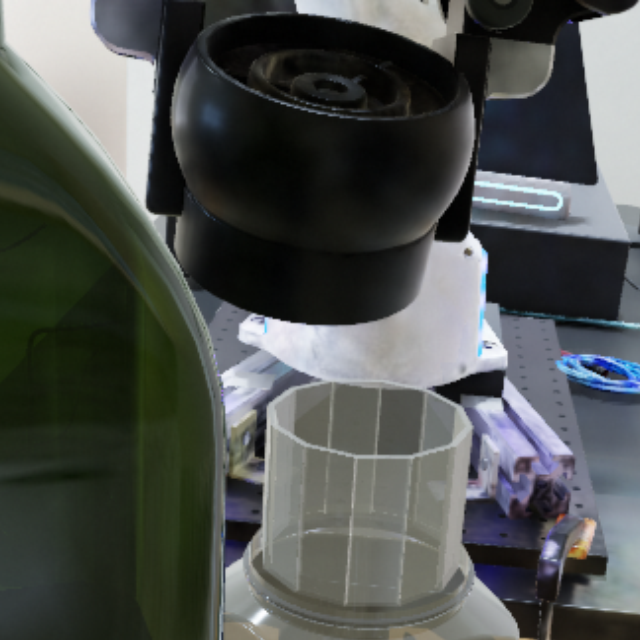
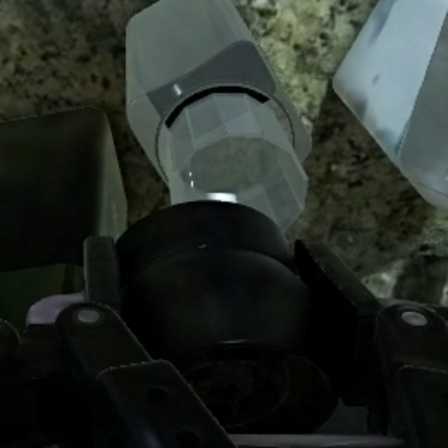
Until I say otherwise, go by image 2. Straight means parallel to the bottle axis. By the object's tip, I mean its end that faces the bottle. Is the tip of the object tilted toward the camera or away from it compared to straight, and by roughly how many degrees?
Toward the camera, 14.5°

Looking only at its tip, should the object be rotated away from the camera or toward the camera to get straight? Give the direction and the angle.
Away from the camera, 14.5°

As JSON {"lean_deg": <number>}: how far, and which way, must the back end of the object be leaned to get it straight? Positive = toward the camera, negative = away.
{"lean_deg": 14.5}

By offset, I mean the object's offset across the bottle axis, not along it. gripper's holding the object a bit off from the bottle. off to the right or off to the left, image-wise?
to the left
